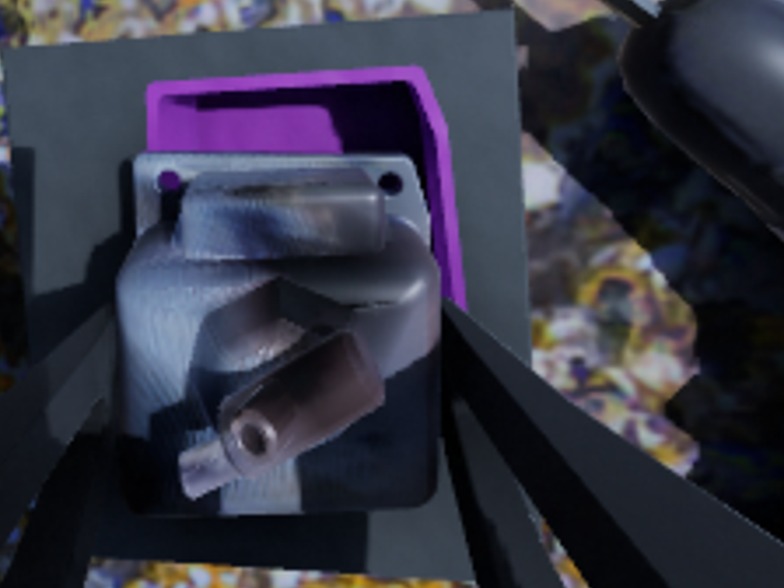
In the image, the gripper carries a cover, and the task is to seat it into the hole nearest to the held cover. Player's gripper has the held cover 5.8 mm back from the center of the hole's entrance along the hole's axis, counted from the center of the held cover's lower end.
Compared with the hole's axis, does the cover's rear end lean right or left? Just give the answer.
right
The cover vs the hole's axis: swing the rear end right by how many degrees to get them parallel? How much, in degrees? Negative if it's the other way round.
-8
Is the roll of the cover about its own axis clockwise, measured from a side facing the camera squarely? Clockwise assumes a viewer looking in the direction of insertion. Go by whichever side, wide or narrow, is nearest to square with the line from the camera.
yes
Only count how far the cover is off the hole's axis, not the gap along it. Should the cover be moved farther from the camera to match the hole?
No
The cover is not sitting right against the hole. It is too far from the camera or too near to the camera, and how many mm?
Too far from the camera, by 12.1 mm.
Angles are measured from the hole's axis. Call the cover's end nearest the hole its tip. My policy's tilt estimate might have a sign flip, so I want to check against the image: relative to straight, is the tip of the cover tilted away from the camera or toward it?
The tip is tilted away from the camera.
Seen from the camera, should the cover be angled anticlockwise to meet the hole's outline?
Yes
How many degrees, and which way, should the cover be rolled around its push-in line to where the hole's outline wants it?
5° counterclockwise.
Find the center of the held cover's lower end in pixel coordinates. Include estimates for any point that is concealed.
(283, 316)
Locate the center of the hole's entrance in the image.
(304, 250)
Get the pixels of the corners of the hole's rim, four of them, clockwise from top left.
(151, 95), (443, 77), (463, 412), (178, 405)
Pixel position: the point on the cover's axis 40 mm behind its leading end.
(285, 478)
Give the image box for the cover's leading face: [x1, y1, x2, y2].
[135, 149, 434, 478]
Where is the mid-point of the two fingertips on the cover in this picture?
(278, 325)
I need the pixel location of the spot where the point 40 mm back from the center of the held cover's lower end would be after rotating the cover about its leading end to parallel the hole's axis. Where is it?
(240, 478)
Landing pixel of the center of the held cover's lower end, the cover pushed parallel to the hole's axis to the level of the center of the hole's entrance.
(286, 302)
